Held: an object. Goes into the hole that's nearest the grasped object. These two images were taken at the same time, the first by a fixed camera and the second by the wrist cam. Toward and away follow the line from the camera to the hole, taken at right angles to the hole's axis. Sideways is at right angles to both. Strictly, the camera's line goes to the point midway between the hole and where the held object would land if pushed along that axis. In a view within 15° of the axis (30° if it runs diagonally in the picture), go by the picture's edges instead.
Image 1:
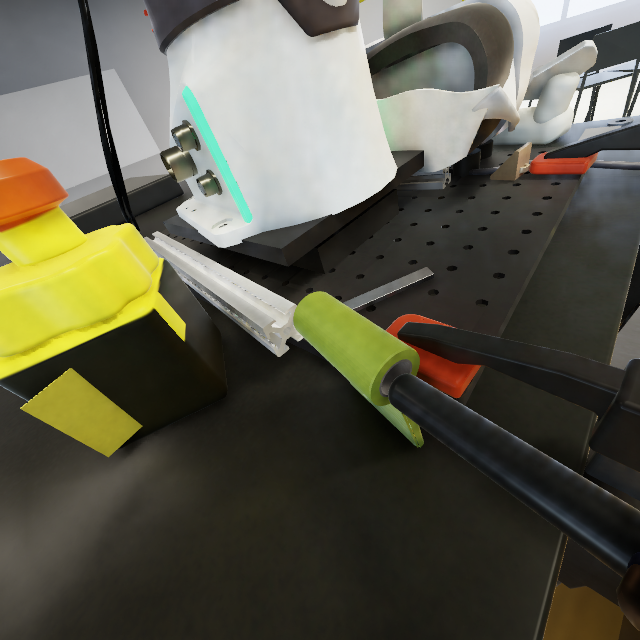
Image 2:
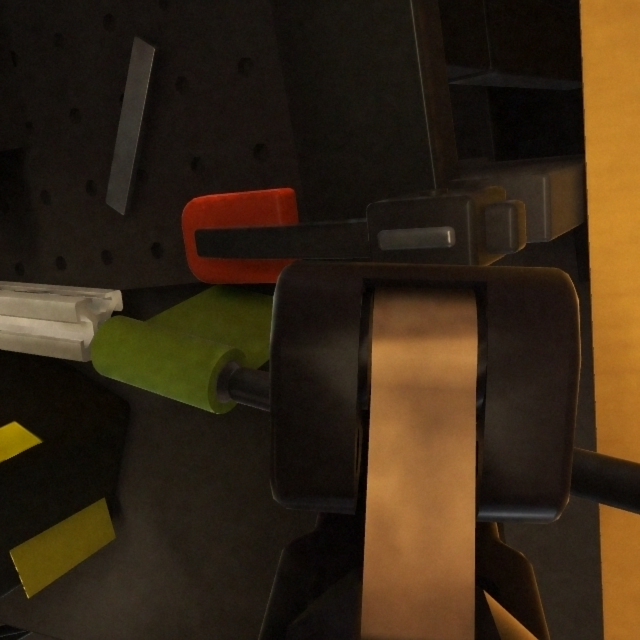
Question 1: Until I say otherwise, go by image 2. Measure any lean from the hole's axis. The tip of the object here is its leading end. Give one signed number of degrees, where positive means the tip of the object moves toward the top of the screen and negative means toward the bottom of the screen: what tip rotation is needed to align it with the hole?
2.0
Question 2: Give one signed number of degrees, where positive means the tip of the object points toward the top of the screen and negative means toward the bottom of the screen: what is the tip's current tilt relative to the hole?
-2.0
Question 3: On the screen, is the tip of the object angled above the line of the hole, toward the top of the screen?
No
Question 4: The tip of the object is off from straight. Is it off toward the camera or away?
away
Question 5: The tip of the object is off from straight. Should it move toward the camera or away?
toward
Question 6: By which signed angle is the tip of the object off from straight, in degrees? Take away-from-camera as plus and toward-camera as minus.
+4.6°
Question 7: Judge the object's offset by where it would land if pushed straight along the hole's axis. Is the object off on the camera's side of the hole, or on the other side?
the other side
